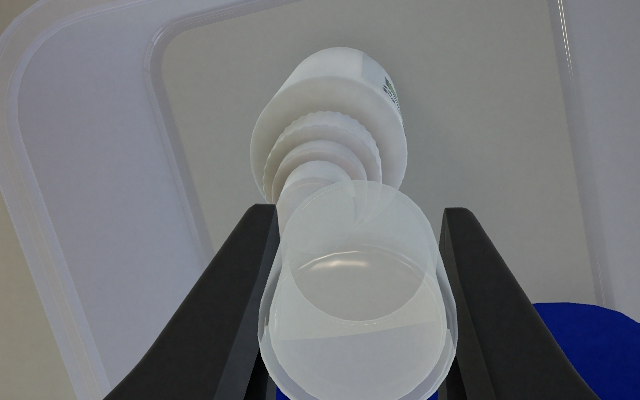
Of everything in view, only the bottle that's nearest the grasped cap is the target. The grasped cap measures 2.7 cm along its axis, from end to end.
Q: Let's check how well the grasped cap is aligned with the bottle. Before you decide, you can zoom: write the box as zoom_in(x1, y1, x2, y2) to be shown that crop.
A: zoom_in(200, 60, 540, 400)
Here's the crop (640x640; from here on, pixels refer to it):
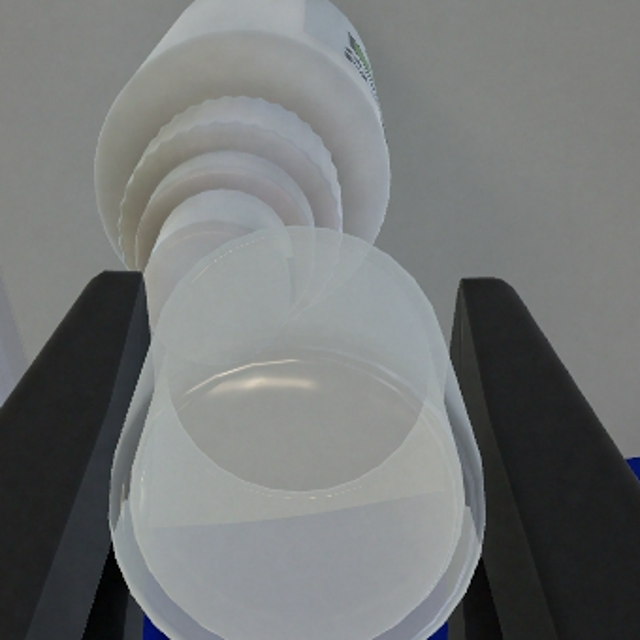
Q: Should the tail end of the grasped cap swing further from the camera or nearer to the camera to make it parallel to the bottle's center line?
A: further
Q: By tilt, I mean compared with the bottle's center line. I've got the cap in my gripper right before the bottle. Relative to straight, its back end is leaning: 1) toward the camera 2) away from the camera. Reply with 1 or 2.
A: 1
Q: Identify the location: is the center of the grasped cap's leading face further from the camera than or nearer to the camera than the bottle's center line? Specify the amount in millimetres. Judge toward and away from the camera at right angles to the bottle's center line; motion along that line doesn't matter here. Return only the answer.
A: 3.4 mm nearer
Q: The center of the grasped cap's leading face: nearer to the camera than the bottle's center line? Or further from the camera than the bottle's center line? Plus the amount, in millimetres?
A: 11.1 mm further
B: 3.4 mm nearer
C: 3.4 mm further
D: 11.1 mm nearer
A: B
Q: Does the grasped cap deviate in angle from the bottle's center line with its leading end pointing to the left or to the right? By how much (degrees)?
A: 0.4° left
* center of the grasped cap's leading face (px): (297, 366)
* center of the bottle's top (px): (214, 297)
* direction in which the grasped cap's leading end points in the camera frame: [0.05, -0.25, 0.97]
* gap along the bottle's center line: 24.2 mm
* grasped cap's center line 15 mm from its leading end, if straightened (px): (294, 449)
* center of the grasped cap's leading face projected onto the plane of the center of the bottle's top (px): (301, 272)
